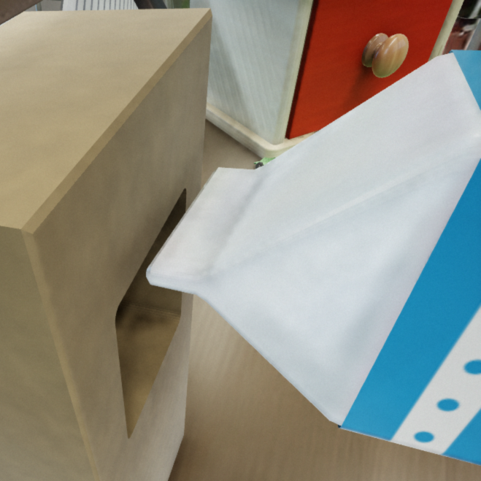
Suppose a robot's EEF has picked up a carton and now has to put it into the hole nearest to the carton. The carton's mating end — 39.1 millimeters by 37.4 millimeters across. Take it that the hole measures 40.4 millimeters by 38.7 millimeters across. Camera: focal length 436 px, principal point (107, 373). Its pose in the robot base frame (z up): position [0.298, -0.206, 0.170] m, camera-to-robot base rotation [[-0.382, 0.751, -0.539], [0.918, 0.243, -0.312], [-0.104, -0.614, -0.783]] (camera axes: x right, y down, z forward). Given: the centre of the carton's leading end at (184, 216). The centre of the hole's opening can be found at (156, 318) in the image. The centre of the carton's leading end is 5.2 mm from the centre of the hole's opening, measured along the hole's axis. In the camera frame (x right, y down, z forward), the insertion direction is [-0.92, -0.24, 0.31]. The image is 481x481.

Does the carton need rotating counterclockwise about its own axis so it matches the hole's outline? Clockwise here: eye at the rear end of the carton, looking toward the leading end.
Yes
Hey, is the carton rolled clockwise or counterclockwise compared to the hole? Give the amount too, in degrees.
7 degrees clockwise
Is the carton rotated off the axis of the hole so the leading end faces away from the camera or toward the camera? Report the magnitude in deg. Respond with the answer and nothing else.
0 degrees
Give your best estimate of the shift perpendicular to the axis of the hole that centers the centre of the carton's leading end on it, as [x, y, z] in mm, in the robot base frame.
[-0.1, 0.0, -25.1]
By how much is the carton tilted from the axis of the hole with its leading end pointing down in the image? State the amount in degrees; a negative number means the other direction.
0
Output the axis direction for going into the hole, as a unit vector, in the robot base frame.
[0.00, -1.00, 0.00]
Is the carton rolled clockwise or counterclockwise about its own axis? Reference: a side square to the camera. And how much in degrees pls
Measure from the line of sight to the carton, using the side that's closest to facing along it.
26 degrees counterclockwise
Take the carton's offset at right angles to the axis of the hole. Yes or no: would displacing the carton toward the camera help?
No
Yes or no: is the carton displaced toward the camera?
Yes
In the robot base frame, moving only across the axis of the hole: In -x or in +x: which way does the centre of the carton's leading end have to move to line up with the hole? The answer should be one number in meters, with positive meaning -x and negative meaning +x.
+0.0001
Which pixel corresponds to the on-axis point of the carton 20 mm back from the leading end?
(313, 234)
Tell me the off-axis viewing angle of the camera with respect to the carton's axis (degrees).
77
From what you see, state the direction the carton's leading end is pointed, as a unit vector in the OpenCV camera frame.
[-0.92, -0.25, 0.31]
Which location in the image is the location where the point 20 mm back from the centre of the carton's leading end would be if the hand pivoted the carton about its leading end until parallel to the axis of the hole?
(314, 233)
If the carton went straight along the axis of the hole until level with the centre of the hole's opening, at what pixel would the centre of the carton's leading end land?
(153, 212)
